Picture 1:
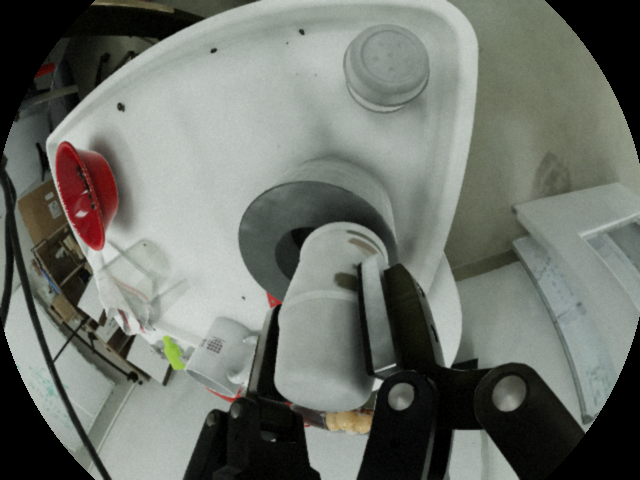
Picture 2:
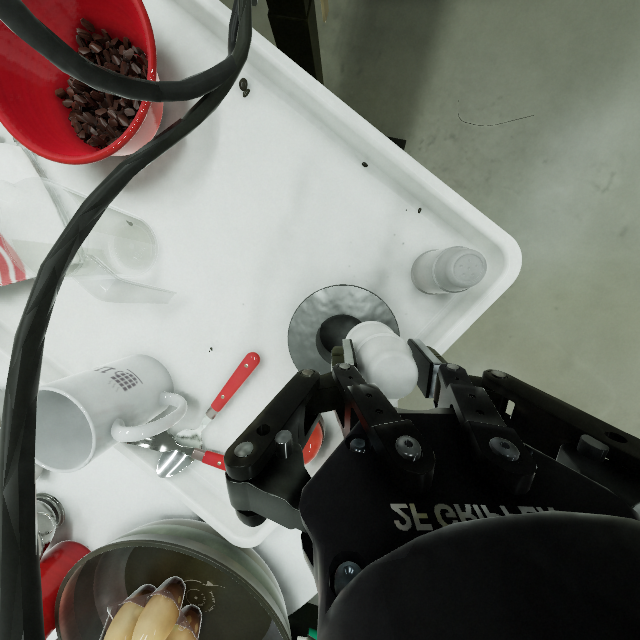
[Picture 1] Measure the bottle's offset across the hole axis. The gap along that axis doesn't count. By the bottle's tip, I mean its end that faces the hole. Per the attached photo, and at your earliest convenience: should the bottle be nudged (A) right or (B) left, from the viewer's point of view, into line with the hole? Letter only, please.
B
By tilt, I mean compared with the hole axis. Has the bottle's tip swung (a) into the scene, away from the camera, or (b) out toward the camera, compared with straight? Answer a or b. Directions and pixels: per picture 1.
a
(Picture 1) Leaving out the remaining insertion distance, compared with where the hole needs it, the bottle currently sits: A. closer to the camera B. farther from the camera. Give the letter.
A
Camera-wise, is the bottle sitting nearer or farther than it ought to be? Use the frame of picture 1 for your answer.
nearer
